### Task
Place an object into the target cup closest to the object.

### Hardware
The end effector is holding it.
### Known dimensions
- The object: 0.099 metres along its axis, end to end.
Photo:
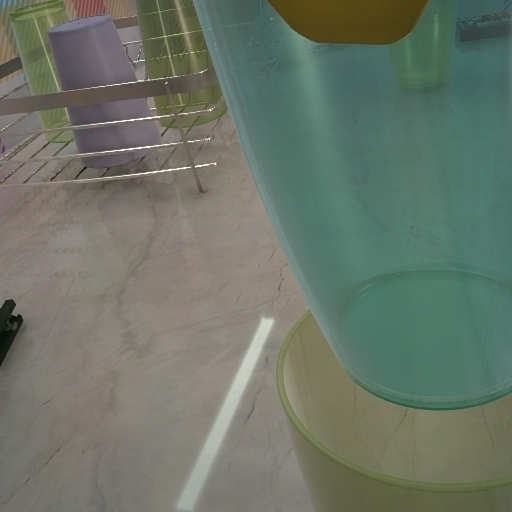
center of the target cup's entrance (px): [427, 355]
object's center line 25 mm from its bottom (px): [427, 257]
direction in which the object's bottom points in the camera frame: [0.23, 0.82, 0.52]
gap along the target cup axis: 0.0029 m
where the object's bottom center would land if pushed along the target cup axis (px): [435, 343]
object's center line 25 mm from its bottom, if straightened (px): [433, 255]
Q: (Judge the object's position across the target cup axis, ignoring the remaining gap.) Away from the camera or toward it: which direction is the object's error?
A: Away from the camera.
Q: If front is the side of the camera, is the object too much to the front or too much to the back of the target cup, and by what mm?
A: Too much to the back, 4.5 mm.
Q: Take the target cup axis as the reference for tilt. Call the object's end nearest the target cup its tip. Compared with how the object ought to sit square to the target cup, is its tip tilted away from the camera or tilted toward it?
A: Away from the camera
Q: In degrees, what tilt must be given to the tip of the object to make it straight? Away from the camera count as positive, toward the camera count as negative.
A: -2°
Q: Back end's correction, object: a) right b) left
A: a
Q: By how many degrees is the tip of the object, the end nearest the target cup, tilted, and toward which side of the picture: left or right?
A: 3° to the right
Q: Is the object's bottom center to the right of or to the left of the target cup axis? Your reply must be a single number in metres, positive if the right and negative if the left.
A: 0.0020
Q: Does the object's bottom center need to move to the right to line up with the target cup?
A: no
